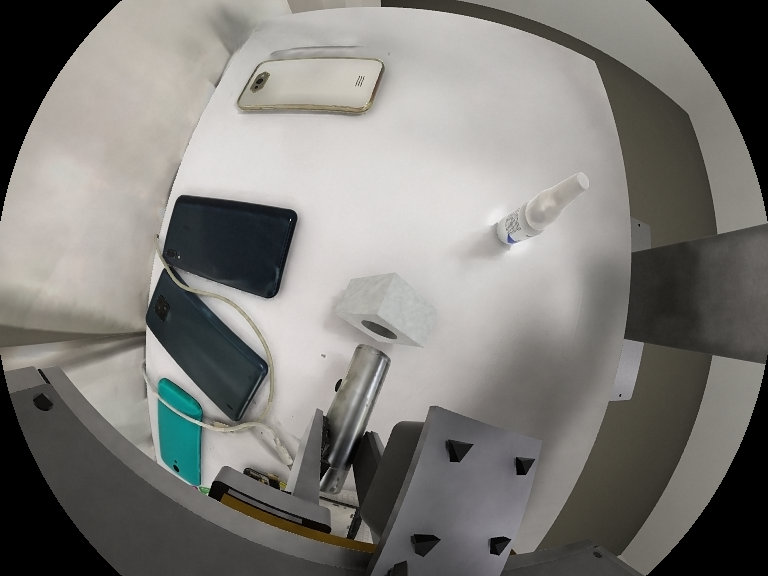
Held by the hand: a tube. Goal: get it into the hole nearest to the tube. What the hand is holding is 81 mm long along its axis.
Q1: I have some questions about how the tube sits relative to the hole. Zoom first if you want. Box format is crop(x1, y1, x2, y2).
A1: crop(260, 270, 470, 480)
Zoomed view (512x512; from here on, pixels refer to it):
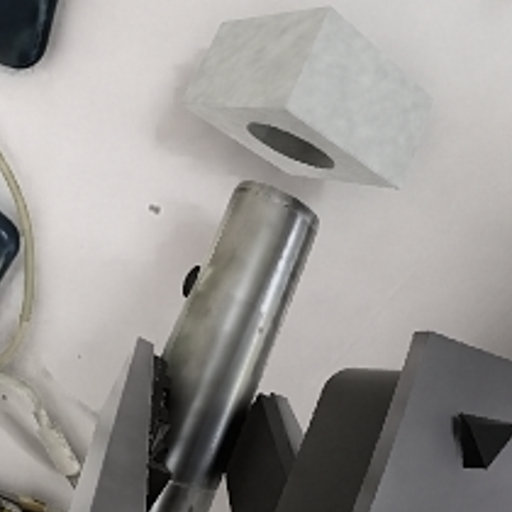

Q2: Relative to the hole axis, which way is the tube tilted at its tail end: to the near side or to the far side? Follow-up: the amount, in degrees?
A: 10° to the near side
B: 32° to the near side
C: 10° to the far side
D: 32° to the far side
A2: A

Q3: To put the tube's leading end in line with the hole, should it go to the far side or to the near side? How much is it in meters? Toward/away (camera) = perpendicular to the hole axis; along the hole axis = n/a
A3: Can't tell exactly from this view: somewhere between 0.0060 m to the near side and 0.0050 m to the far side. A closer look or another angle would help.

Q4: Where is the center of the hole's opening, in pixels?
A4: (291, 146)

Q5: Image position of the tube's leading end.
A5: (279, 205)

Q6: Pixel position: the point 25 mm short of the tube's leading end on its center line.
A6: (237, 300)

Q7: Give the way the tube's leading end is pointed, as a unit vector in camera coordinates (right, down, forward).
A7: [0.36, -0.76, 0.54]

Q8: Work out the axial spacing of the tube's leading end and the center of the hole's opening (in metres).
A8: 0.0144

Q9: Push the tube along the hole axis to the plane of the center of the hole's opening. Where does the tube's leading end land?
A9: (302, 151)

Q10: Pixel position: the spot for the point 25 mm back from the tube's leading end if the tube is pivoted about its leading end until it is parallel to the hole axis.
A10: (237, 302)
